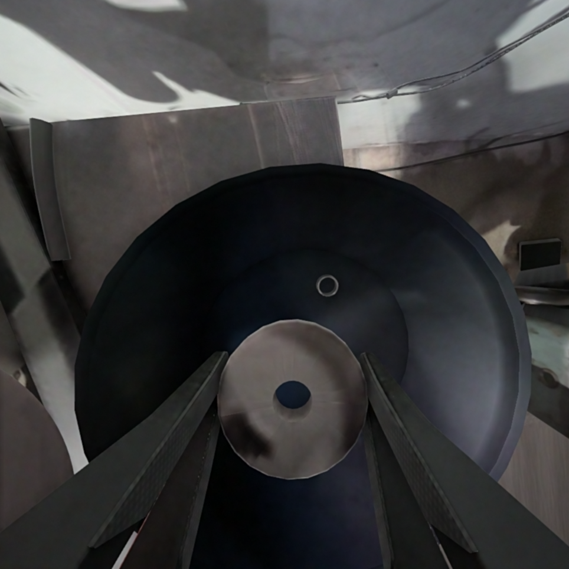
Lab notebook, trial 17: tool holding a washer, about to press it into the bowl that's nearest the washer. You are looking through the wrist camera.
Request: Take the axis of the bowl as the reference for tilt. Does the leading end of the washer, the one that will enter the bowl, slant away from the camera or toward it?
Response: away
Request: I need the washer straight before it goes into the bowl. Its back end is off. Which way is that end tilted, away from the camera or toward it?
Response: Toward the camera.
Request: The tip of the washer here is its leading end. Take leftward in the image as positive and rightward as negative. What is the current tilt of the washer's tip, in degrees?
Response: -2.0°
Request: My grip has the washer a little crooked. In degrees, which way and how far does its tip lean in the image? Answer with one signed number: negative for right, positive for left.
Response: -2.0°
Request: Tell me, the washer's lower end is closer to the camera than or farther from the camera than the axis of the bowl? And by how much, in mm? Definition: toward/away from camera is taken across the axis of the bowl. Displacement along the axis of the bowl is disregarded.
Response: 10.7 mm closer
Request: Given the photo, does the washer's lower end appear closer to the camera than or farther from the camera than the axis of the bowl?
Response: closer
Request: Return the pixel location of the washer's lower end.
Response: [293, 390]
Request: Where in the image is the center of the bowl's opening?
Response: [317, 400]
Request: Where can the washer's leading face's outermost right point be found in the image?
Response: [362, 381]
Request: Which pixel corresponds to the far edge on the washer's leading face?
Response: [301, 464]
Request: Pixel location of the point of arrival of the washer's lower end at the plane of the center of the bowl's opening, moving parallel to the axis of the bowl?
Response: [292, 380]
